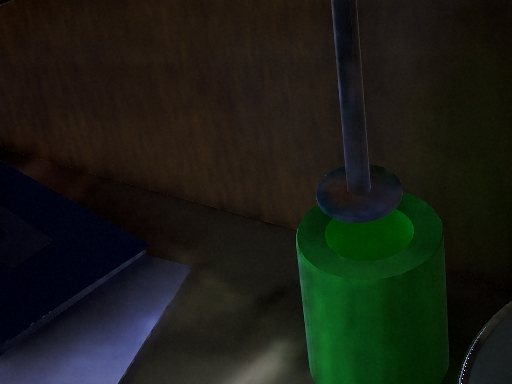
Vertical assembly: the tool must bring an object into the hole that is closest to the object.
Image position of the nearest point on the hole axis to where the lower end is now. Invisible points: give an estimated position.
[366, 191]
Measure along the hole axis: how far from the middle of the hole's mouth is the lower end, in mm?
11.6 mm
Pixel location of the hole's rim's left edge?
[324, 235]
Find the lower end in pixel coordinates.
[359, 196]
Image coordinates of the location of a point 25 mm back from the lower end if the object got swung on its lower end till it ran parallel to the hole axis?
[352, 103]
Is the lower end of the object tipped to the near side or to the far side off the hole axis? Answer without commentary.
Far side
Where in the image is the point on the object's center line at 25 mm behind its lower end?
[352, 105]
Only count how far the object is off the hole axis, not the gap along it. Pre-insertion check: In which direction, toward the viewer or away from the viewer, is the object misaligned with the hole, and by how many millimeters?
Toward the viewer, 1.4 mm
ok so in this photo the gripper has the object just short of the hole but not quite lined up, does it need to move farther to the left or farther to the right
farther to the right
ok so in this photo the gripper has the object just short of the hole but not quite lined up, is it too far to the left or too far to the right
too far to the left
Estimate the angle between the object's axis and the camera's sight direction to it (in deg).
50
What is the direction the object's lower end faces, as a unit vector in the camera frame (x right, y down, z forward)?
[0.10, 0.77, 0.63]
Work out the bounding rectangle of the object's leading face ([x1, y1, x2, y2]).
[316, 169, 402, 224]
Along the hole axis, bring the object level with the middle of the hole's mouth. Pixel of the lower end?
[362, 236]
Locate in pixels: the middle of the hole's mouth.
[369, 232]
